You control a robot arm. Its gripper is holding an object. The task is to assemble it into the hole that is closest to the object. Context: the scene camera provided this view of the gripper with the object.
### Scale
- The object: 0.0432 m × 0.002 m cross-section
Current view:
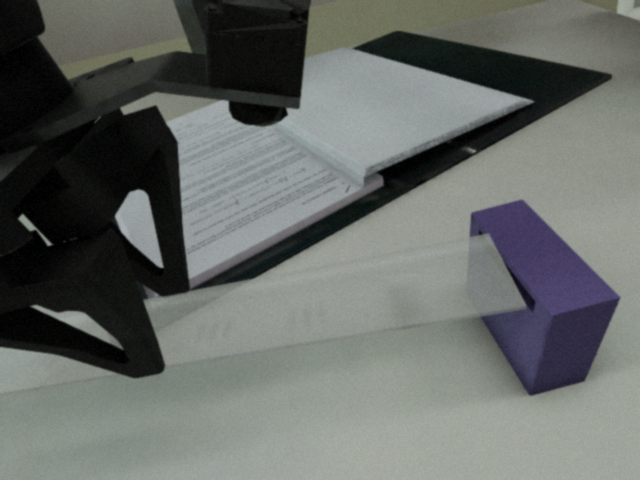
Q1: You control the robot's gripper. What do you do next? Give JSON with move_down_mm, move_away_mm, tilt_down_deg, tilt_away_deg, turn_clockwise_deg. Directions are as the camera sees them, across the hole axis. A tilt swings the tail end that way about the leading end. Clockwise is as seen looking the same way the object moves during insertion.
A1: {"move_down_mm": -0.1, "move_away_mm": 16.4, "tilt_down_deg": 5, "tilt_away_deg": -9, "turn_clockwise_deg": 2}
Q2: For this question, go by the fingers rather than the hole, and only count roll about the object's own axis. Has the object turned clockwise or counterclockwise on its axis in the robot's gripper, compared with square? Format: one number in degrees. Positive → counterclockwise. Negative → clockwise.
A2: 1
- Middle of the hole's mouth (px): (503, 267)
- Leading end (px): (505, 267)
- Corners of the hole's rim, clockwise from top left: (479, 229), (535, 302), (533, 313), (478, 240)
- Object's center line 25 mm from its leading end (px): (443, 278)
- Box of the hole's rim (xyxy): [478, 229, 535, 313]
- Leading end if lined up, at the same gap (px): (490, 271)
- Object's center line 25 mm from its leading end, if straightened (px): (447, 283)
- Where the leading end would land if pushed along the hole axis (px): (520, 263)
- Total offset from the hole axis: 16.4 mm
